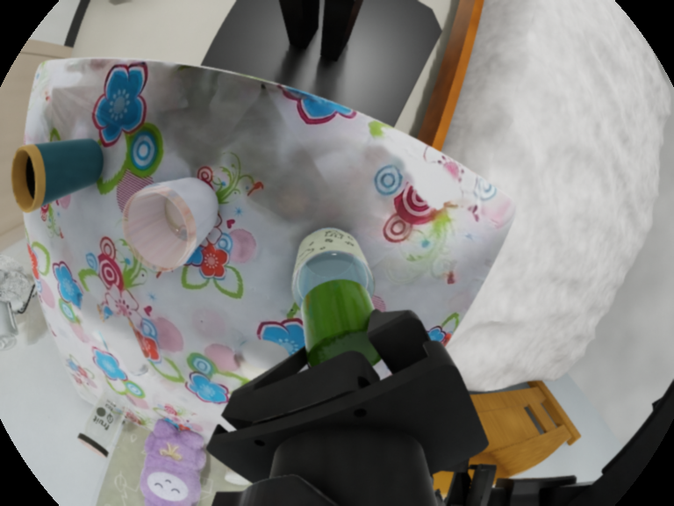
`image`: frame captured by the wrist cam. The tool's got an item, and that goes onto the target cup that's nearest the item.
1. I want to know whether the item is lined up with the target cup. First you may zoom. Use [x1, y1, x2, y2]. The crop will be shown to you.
[250, 210, 400, 360]
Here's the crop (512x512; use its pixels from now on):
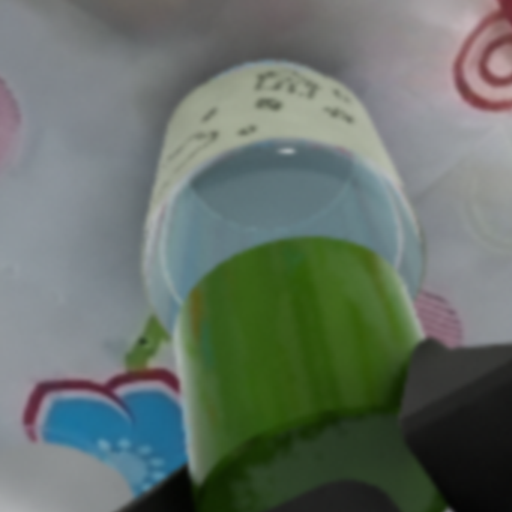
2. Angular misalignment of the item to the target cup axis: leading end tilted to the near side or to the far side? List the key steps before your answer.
If it were straight, the item would be seen about 36° from end-on
It's seen about 46° from end-on
Its tail end leans 46 - 36 = 10° to the far side, so its leading end points to the near side
=> Near side
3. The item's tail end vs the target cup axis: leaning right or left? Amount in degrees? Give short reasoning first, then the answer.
Leading end at (293, 329)
30 mm back along its center line: (320, 435)
If it were straight, that would be at (306, 419)
The difference has a component of 11.8 px right
At about 5.21 px/mm, that's 11.8 / 5.21 = 2.3 mm
Its tail end leans asin(2.3 / 30) = 4° that way, so its leading end points left
=> Right, 4°
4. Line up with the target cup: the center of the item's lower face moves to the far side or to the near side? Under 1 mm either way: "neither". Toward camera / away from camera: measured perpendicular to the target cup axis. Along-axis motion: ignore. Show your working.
Leading end at (293, 329), target cup at (285, 277)
Gap along the axis ≈ 15.7 mm
Pushed straight on, it lands at (288, 290)
Its miss has a component of 13.4 px to the far side
Scale that way ≈ 3.6 px/mm
Offset = 13.4 / 3.6 = 3.7 mm
=> Near side
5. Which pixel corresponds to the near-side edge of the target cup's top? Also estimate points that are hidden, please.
(269, 153)
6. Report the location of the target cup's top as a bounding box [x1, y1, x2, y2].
[149, 154, 419, 383]
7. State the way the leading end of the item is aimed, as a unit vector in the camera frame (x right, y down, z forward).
[-0.17, -0.54, 0.82]
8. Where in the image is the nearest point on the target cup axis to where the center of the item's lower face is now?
(291, 315)
